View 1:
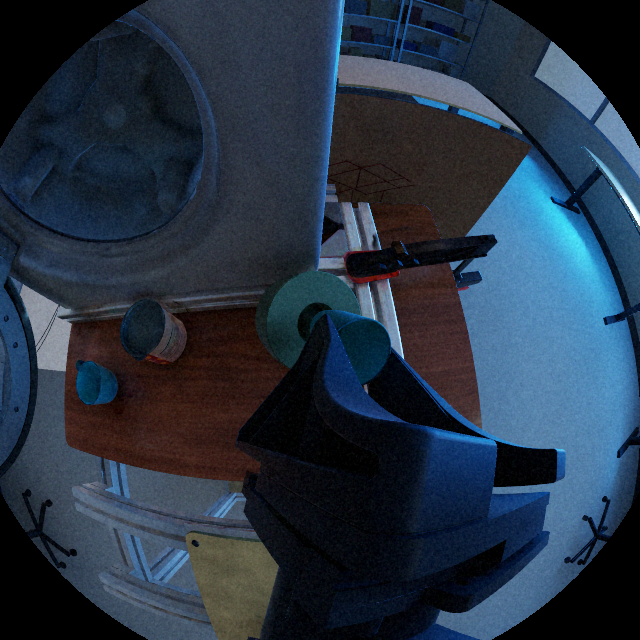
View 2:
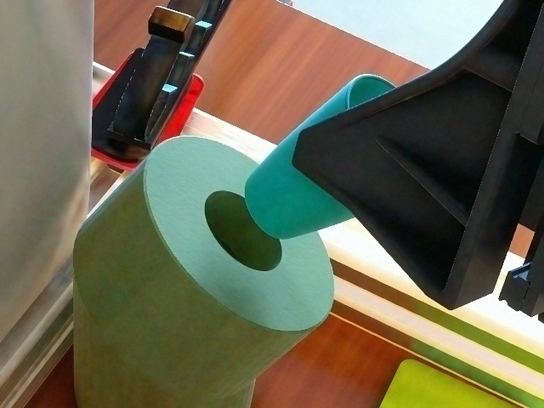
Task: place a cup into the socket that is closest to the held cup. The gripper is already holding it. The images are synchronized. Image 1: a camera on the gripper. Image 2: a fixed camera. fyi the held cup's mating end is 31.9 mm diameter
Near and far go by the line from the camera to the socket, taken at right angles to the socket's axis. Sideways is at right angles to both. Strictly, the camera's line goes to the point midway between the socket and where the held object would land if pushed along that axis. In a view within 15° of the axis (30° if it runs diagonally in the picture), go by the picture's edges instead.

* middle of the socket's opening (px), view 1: (317, 323)
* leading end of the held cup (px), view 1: (326, 326)
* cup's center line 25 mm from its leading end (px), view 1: (339, 337)
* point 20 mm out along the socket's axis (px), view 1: (329, 327)
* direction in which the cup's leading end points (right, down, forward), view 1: [-0.30, -0.25, 0.92]
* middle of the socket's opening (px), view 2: (243, 230)
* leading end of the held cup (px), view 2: (270, 206)
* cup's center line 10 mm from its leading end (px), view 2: (291, 193)
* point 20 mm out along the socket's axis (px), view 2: (281, 195)
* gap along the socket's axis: 14 mm
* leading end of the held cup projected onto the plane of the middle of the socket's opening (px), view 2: (244, 230)
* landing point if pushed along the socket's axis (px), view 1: (318, 324)
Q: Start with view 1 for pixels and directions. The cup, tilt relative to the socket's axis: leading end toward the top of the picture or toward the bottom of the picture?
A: up
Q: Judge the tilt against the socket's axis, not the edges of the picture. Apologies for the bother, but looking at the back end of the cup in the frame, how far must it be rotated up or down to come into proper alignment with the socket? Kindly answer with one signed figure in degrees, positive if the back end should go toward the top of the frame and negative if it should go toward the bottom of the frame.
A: +10.2°
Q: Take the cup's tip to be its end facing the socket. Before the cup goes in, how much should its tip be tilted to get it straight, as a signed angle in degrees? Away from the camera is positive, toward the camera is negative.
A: -4.6°
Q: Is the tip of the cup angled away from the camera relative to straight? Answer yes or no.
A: yes
